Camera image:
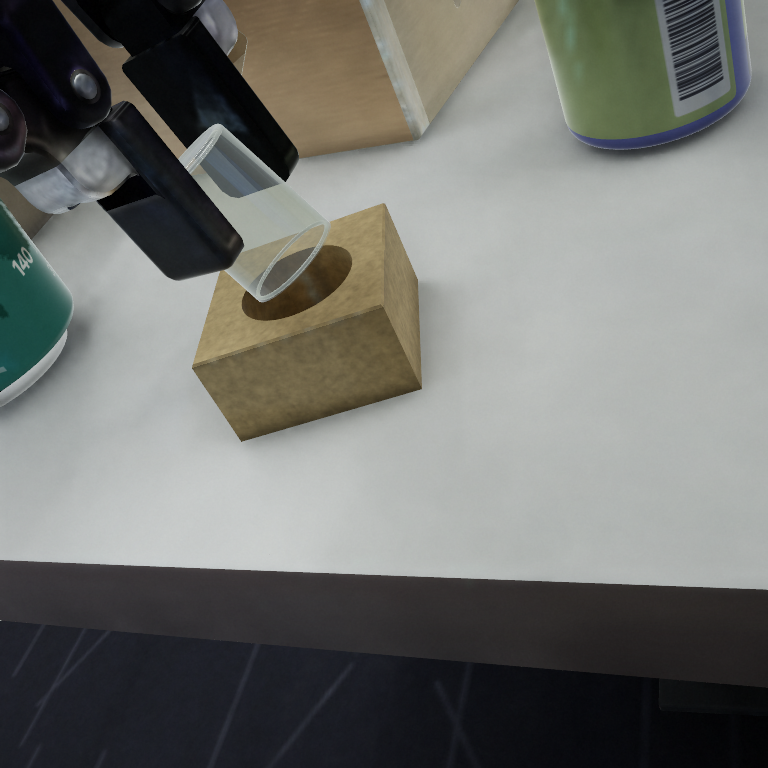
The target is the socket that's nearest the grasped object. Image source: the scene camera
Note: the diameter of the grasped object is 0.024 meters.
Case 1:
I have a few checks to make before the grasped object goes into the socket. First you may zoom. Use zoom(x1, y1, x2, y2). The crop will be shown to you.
zoom(160, 90, 430, 360)
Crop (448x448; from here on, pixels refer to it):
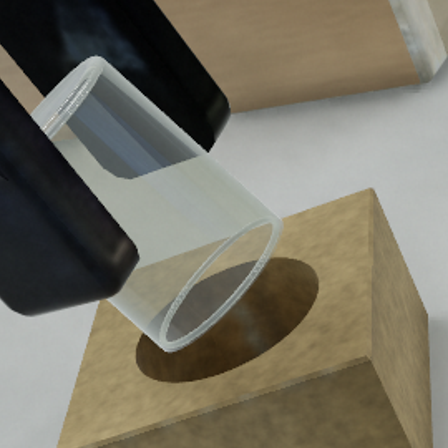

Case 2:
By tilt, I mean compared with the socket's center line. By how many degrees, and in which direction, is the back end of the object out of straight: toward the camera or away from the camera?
10°, away from the camera

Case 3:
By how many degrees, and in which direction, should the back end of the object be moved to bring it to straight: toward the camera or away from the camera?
10°, toward the camera

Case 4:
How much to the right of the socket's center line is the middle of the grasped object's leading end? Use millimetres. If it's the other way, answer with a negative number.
1.6

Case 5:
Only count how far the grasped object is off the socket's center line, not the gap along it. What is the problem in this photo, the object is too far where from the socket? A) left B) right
B

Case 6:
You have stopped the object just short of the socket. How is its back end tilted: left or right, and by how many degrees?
Left, 20°
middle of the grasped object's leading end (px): [221, 284]
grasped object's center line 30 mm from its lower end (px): [50, 130]
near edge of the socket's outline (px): [249, 361]
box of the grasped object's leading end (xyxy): [161, 217, 283, 352]
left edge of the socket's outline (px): [136, 364]
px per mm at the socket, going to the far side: 3.3
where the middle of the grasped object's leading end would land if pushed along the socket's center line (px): [236, 313]
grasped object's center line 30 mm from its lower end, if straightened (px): [119, 90]
